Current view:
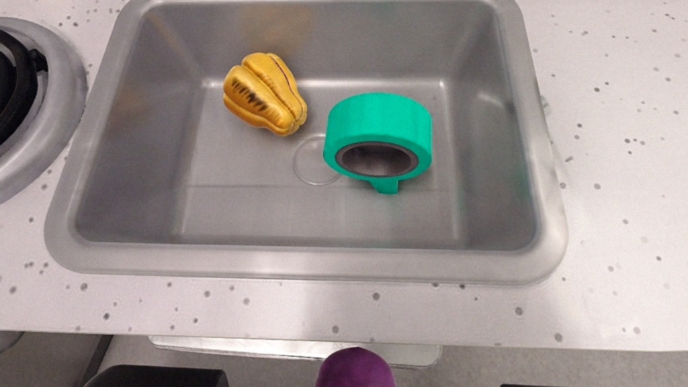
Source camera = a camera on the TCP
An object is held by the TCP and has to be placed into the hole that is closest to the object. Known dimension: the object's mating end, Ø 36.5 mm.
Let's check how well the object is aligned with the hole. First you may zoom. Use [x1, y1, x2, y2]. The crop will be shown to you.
[130, 27, 490, 387]
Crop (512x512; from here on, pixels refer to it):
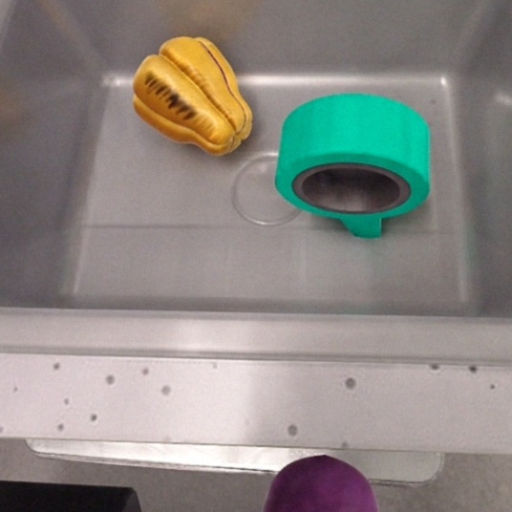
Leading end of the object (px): [324, 454]
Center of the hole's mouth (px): [350, 191]
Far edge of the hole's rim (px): [348, 210]
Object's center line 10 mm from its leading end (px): [322, 488]
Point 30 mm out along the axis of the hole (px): [345, 263]
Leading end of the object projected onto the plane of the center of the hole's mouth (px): [344, 190]
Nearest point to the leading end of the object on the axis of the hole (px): [331, 454]
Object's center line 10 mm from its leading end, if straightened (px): [322, 488]
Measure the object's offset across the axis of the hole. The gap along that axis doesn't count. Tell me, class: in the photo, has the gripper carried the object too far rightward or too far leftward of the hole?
It has carried it too far leftward.
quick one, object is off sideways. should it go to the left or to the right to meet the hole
to the right
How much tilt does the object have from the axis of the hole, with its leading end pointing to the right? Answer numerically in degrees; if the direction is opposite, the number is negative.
-1
